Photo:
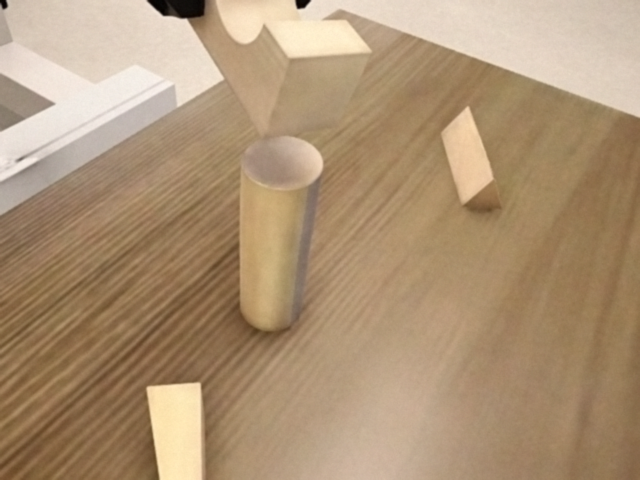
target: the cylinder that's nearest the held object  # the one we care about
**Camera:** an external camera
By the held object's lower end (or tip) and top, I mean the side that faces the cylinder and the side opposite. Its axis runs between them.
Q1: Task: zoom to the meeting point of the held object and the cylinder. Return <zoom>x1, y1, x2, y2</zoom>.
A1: <zoom>150, 0, 430, 280</zoom>
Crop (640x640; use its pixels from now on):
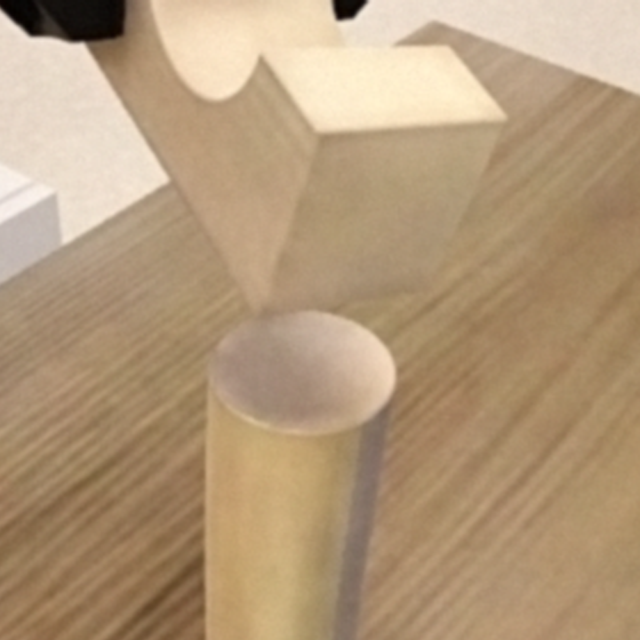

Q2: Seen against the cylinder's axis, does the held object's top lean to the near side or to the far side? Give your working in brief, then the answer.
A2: If it were straight, the held object would be seen about 61° from end-on
It's seen about 55° from end-on
Its top leans 61 - 55 = 6° to the near side, so its lower end points to the far side
Final answer: Near side

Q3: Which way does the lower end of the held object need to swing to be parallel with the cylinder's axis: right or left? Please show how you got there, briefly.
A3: Lower end at [248, 156]
20 mm back along its center line: [282, 34]
If it were straight, that would be at [251, 21]
The difference has a component of 31.9 px right
At about 7.48 px/mm, that's 31.9 / 7.48 = 4.3 mm
Its top leans asin(4.3 / 20) = 12° that way, so its lower end points left
Final answer: Right

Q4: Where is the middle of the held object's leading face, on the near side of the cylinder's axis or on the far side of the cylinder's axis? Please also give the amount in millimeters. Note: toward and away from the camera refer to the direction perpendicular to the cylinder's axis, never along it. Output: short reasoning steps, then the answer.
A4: Lower end at [248, 156], cylinder at [303, 365]
Gap along the axis ≈ 26.2 mm
Pushed straight on, it lands at [245, 303]
Its miss has a component of 57.7 px to the far side
Scale that way ≈ 3.85 px/mm
Offset = 57.7 / 3.85 = 15.0 mm
Final answer: 15.0 mm to the far side

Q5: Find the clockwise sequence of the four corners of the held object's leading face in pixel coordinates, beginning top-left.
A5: [74, 29], [242, 26], [431, 290], [256, 320]

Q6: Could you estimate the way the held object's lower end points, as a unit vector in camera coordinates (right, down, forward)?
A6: [-0.32, 0.57, 0.76]

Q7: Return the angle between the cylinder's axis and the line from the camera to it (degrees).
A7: 51

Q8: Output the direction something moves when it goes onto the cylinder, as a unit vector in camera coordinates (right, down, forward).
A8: [-0.11, 0.67, 0.73]

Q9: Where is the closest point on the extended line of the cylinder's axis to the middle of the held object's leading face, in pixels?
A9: [313, 217]

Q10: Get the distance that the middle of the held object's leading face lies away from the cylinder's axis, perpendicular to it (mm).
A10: 17.8
